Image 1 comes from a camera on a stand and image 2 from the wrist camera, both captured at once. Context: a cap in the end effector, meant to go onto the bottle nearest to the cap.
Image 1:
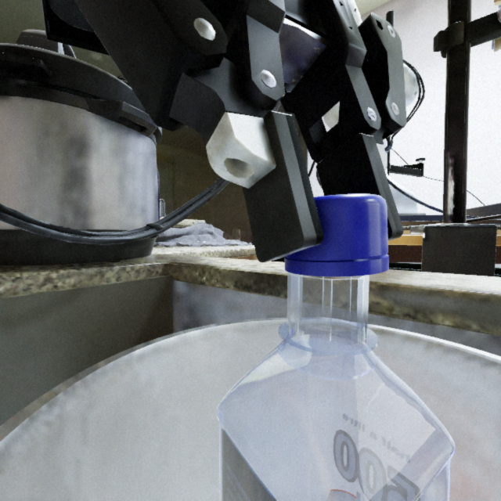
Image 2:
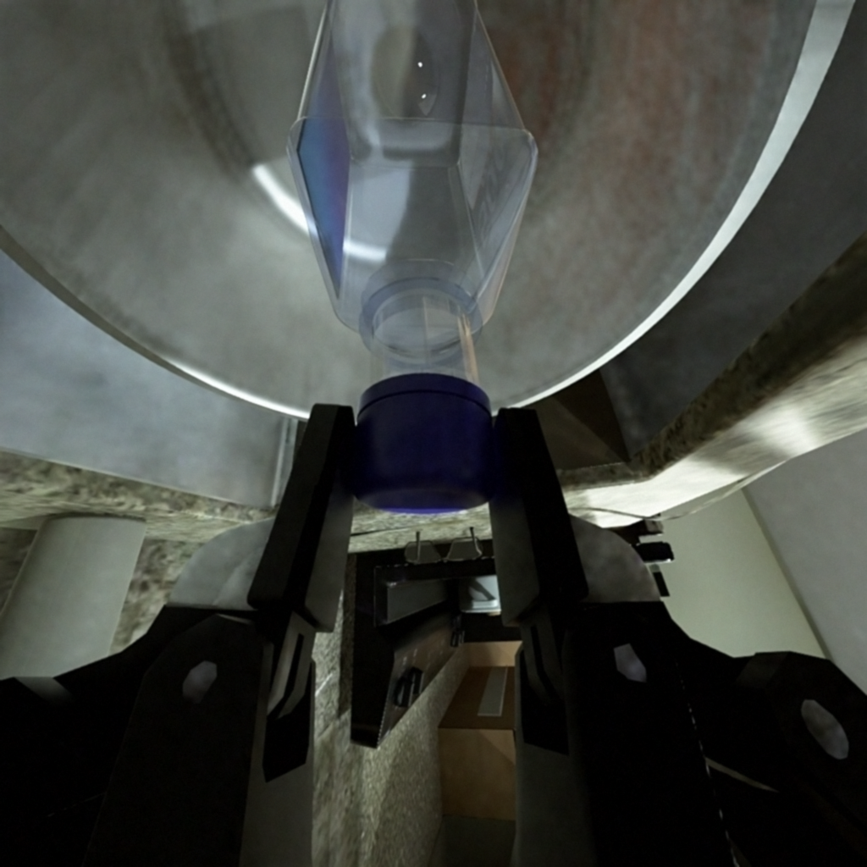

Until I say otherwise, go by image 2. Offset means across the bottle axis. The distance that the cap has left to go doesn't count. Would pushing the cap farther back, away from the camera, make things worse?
Yes
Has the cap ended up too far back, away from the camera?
Yes
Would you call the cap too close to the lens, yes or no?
No
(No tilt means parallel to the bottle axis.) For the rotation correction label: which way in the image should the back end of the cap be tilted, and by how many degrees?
Right, 3°
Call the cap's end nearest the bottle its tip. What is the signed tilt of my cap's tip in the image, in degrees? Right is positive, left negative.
3°
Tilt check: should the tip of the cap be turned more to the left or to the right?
left
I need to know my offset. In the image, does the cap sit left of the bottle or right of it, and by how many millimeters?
Left of it, 1 mm
